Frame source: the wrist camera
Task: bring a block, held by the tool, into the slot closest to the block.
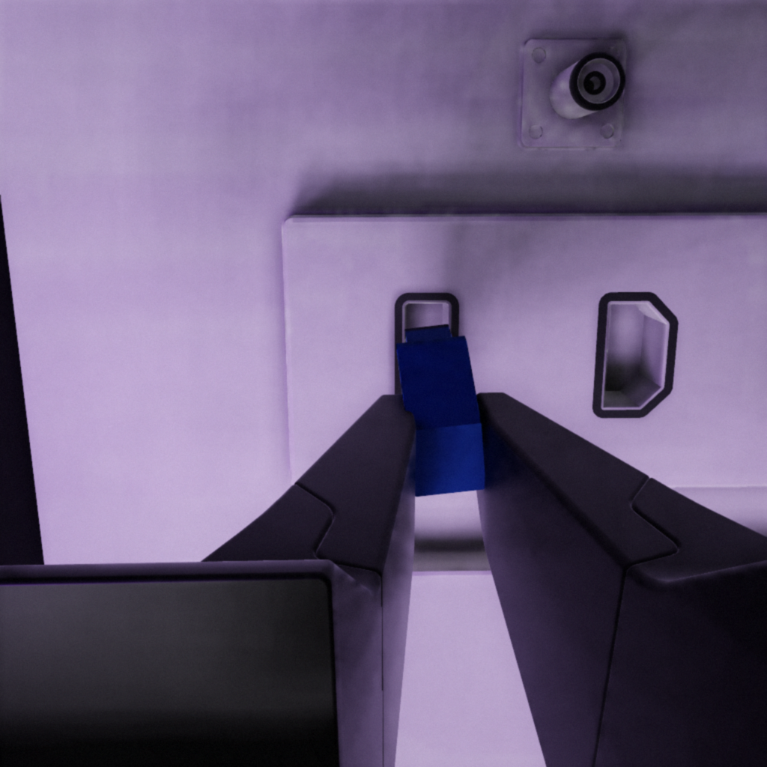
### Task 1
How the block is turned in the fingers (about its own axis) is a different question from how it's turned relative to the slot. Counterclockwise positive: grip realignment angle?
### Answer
-6°
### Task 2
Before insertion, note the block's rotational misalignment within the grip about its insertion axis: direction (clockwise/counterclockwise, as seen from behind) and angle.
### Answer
Counterclockwise, 6°
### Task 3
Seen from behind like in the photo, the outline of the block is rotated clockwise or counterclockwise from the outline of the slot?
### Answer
counterclockwise
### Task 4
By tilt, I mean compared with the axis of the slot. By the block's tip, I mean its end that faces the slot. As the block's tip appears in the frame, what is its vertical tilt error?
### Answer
Tip tilted up
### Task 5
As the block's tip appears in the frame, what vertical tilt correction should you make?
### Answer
Tip tilted down
